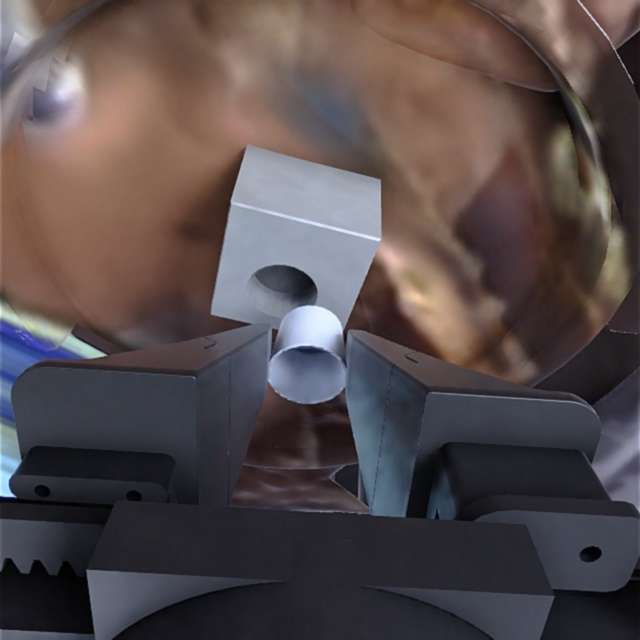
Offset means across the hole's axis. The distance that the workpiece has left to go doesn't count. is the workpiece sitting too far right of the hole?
yes

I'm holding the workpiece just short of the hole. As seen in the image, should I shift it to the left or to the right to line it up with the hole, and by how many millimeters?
To the left, 10.1 mm

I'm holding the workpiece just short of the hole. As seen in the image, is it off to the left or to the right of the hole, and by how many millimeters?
To the right, 10.1 mm

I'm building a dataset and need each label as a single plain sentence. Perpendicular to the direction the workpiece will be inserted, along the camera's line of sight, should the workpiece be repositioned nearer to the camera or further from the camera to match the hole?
It should be repositioned nearer to the camera.

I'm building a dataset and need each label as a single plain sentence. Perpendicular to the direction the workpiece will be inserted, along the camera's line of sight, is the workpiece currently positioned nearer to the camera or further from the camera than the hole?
It is positioned further from the camera.

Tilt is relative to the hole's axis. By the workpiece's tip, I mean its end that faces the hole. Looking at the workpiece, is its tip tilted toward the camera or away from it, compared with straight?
away

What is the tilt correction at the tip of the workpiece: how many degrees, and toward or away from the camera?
7° toward the camera
